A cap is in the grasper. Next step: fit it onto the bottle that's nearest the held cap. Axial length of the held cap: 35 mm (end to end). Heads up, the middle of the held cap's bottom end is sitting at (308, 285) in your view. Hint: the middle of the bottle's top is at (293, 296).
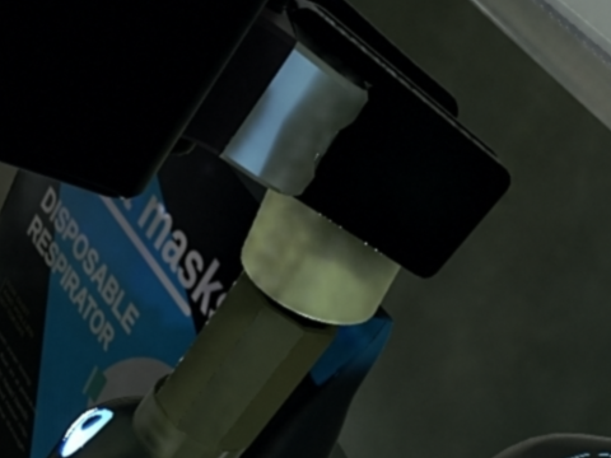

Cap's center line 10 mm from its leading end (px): (330, 238)
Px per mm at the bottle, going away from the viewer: 2.2
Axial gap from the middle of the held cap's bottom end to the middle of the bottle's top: 4.1 mm
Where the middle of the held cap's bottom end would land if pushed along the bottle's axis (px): (295, 302)
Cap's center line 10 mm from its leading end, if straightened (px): (340, 242)

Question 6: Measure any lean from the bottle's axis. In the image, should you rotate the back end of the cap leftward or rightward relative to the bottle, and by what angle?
Rightward, 10°

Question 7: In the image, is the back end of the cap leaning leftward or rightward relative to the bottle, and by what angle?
Leftward, 10°

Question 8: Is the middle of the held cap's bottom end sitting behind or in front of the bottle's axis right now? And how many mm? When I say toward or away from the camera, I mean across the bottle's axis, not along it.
1.5 mm in front

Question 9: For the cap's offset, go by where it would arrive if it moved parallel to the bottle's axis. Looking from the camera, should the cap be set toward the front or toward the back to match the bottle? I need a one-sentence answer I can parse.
It should be set toward the back.

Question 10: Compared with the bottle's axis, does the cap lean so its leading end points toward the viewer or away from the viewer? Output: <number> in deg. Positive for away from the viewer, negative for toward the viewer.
4

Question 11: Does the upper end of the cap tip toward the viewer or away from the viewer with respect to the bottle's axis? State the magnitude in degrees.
4° toward

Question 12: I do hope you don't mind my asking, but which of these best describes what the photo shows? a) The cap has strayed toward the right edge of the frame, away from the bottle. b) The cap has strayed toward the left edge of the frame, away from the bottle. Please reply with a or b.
a
